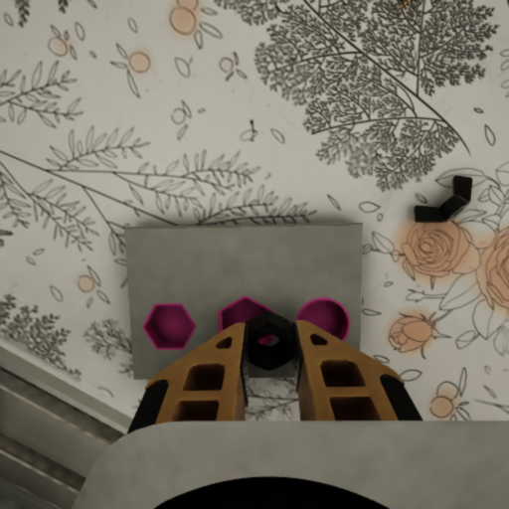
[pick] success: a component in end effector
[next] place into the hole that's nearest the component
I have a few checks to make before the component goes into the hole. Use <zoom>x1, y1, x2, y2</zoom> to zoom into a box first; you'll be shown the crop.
<zoom>200, 250, 350, 400</zoom>
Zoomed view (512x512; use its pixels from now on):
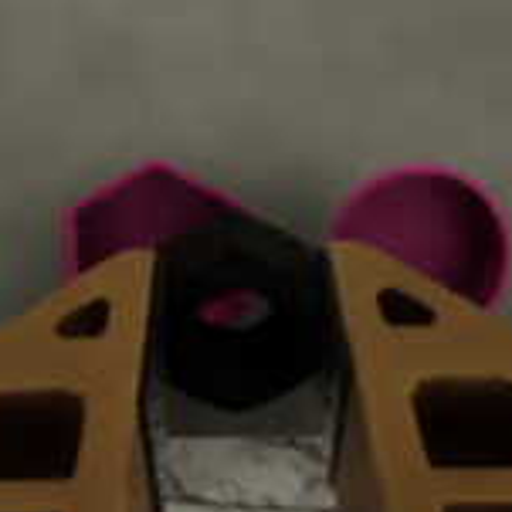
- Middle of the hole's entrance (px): (156, 259)
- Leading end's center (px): (232, 284)
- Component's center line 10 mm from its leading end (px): (235, 335)
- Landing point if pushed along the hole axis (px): (230, 257)
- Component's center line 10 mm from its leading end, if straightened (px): (235, 318)
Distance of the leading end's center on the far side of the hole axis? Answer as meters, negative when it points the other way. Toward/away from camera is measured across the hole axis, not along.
-0.0004
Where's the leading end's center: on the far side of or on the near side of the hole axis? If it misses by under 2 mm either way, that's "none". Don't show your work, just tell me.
none
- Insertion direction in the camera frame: [0.01, -0.11, 0.99]
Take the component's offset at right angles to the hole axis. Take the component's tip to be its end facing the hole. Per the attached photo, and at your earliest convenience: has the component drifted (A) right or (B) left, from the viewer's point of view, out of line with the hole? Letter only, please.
A
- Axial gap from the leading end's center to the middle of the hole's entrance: 0.0094 m
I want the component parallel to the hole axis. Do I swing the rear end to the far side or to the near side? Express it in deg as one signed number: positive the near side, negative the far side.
11.0
